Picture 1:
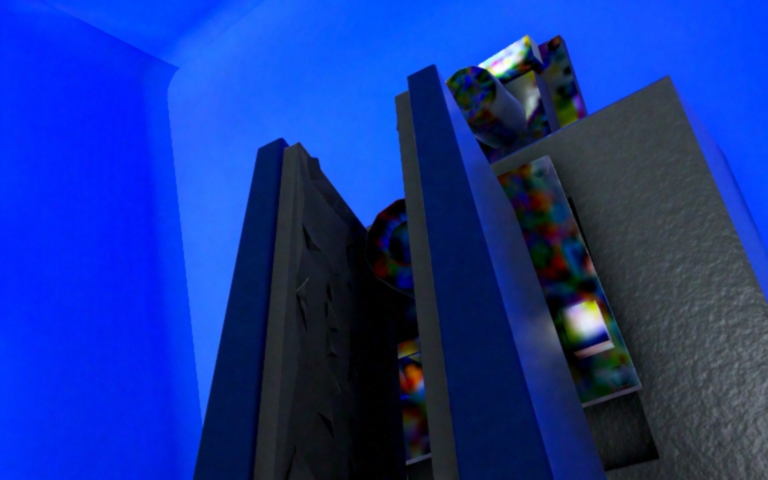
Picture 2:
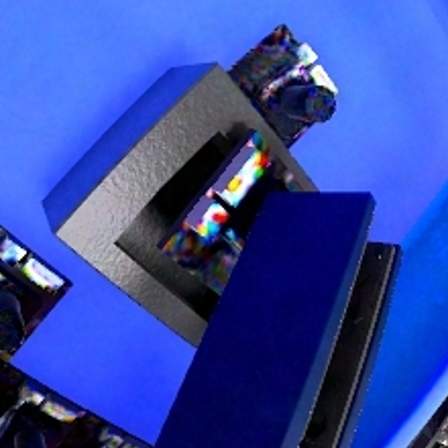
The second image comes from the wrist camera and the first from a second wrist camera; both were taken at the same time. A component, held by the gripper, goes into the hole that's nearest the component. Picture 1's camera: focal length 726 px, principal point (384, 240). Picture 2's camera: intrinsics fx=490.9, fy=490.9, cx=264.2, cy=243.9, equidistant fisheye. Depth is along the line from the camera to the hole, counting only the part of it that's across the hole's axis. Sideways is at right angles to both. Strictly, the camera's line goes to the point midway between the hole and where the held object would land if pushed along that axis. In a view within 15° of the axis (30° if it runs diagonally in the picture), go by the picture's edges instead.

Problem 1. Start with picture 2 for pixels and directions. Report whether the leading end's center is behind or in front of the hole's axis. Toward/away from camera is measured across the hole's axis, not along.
behind

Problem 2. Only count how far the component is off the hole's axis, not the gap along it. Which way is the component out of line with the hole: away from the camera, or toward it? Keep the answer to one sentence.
It is out of line away from the camera.

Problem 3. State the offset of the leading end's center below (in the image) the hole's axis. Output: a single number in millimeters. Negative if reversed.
-6.0

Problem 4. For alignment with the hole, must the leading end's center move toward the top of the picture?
no

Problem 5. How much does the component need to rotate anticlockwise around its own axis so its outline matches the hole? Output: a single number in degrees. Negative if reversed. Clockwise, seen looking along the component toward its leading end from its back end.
-3.5

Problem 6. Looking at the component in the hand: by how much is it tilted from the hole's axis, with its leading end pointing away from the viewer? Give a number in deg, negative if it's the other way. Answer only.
-12.3

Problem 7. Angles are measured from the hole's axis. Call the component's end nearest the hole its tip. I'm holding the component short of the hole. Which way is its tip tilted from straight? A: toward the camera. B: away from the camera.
A
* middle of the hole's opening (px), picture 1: (491, 360)
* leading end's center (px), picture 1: (476, 311)
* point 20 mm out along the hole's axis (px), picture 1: (422, 346)
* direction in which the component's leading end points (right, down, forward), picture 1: [0.42, 0.34, 0.84]
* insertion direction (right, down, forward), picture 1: [0.58, 0.22, 0.78]
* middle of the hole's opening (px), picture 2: (214, 233)
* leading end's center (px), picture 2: (243, 225)
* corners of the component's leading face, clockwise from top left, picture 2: (250, 127), (314, 209), (238, 309), (155, 246)
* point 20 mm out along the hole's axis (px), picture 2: (247, 255)
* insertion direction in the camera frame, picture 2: [-0.49, -0.28, 0.83]
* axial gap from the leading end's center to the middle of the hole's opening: 5.4 mm
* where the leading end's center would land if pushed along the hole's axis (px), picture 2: (235, 220)
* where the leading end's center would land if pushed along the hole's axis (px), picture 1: (492, 315)
